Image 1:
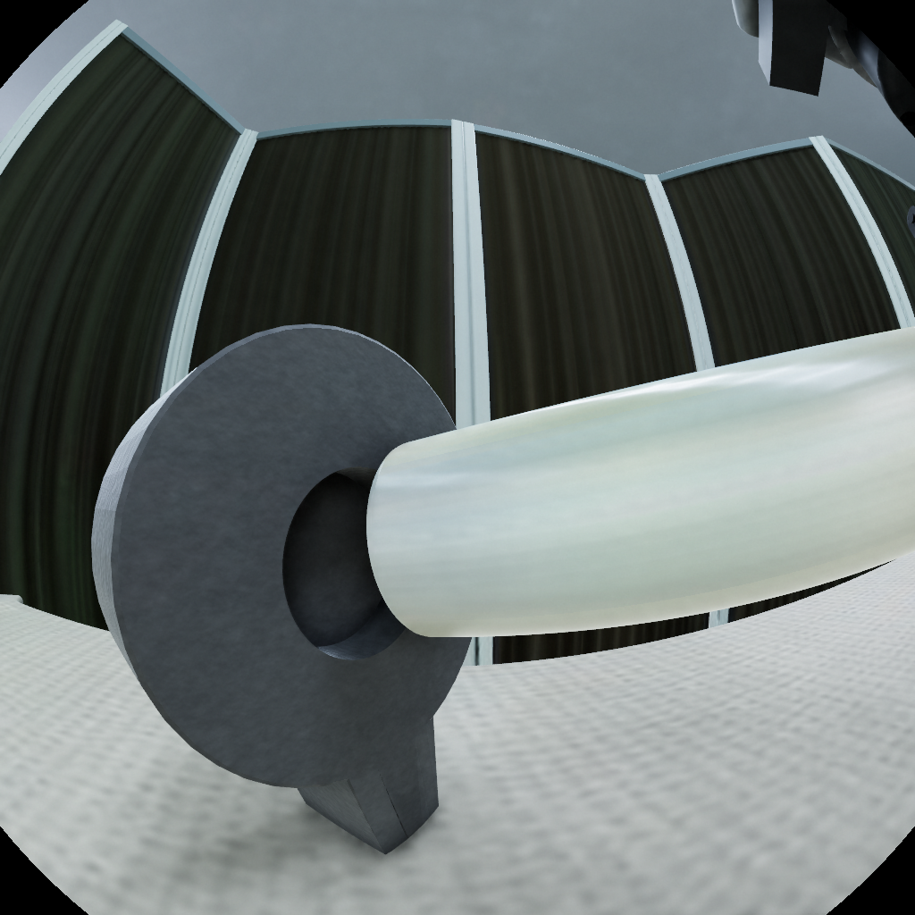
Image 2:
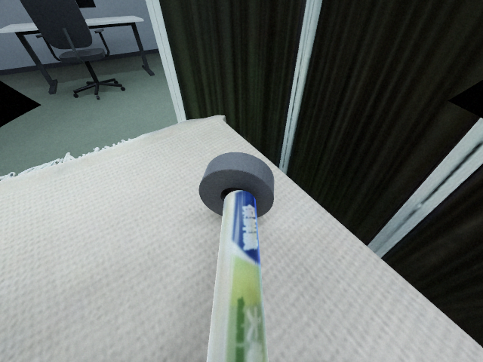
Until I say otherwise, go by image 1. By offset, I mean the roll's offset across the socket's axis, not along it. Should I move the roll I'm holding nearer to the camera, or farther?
I should move it nearer.
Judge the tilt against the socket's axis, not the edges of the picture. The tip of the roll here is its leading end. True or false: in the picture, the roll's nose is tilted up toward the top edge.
False
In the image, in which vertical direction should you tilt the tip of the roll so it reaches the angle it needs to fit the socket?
Up
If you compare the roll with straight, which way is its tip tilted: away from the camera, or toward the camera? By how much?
Toward the camera, 7 degrees
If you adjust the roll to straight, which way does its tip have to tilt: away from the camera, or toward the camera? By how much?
Away from the camera, 7 degrees
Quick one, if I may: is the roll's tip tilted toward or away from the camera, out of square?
Toward
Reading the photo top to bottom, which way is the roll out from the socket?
Toward the top
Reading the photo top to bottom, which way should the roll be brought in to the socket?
Toward the bottom
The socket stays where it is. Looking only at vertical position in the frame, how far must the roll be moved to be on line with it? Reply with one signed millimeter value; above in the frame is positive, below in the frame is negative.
-5.8 mm
